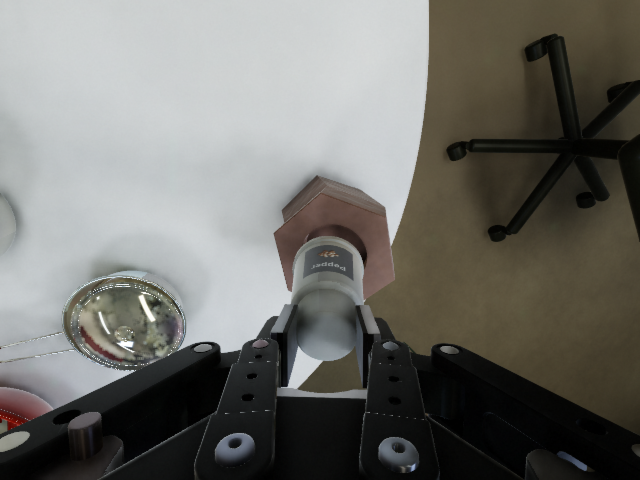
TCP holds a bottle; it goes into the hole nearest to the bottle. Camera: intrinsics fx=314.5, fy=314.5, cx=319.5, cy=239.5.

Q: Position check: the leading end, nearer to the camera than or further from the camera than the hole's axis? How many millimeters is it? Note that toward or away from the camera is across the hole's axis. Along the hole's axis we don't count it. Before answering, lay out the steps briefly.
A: Leading end at (328, 268), hole at (333, 256)
Gap along the axis ≈ 21.9 mm
Pushed straight in, it lands at (332, 255)
Its miss has a component of 0.4 px nearer to the camera
Scale that way ≈ 1.26 px/mm
Offset = 0.4 / 1.26 = 0.3 mm
Answer: 0.3 mm nearer
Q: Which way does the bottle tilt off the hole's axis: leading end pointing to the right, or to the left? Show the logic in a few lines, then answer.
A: Leading end at (328, 268)
50 mm back along its center line: (326, 311)
If it were straight, that would be at (313, 307)
The difference has a component of 14.4 px to the right
At about 1.95 px/mm, that's 14.4 / 1.95 = 7.4 mm
Its back end leans asin(7.4 / 50) = 9° that way, so its leading end points to the left
Answer: left
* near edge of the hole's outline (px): (344, 226)
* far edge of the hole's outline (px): (322, 284)
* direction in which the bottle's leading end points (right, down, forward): [0.04, -0.37, 0.93]
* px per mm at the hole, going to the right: 1.4
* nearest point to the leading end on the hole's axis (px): (328, 268)
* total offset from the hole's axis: 0.6 mm
